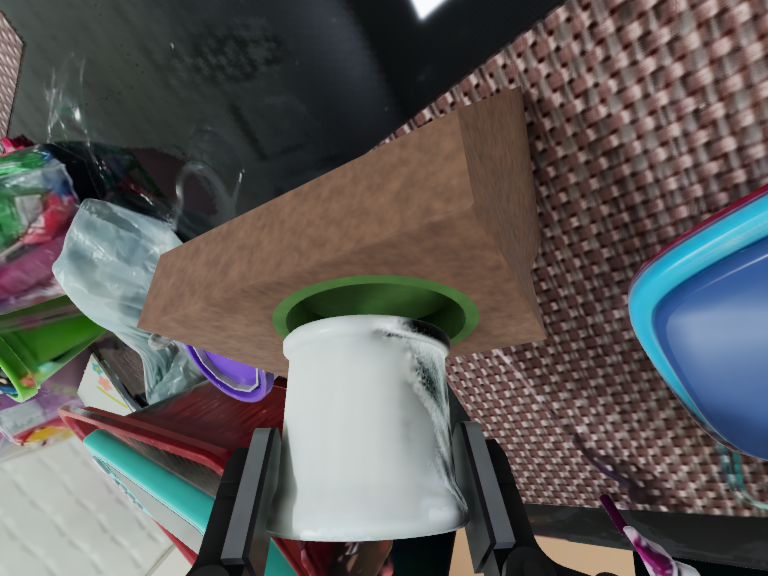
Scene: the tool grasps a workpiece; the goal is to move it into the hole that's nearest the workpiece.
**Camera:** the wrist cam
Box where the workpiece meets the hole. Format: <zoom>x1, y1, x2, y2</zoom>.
<zoom>110, 166, 520, 576</zoom>
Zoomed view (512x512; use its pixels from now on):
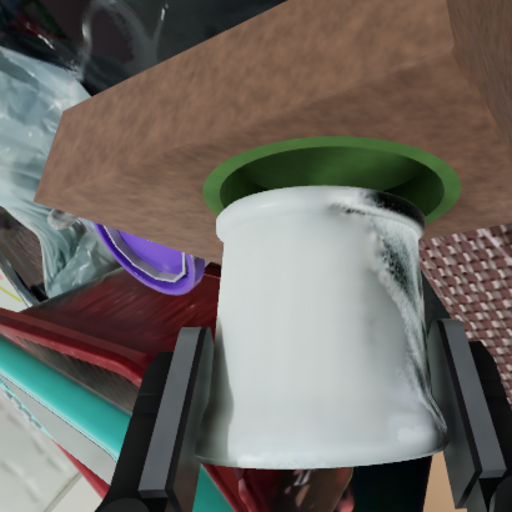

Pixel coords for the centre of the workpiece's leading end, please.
[321, 221]

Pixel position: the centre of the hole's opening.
[332, 201]

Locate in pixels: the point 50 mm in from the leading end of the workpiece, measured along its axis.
[321, 399]

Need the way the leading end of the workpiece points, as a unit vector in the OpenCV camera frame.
[-0.02, -0.90, 0.43]

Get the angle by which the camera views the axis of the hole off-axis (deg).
66 degrees

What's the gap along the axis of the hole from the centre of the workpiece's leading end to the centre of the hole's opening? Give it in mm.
3 mm

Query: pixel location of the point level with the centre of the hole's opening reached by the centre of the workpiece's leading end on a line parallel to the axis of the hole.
[321, 213]

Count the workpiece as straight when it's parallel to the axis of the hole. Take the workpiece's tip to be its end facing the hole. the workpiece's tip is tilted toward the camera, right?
yes

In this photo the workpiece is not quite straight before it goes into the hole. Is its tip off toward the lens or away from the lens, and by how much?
Toward the lens, 4°

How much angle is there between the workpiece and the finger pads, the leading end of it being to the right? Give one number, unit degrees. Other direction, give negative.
1

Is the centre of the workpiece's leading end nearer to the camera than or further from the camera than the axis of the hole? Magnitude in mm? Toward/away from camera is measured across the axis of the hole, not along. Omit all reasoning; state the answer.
Further, 9 mm

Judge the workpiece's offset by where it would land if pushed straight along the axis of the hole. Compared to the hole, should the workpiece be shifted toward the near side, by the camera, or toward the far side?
Toward the near side, 9 mm.
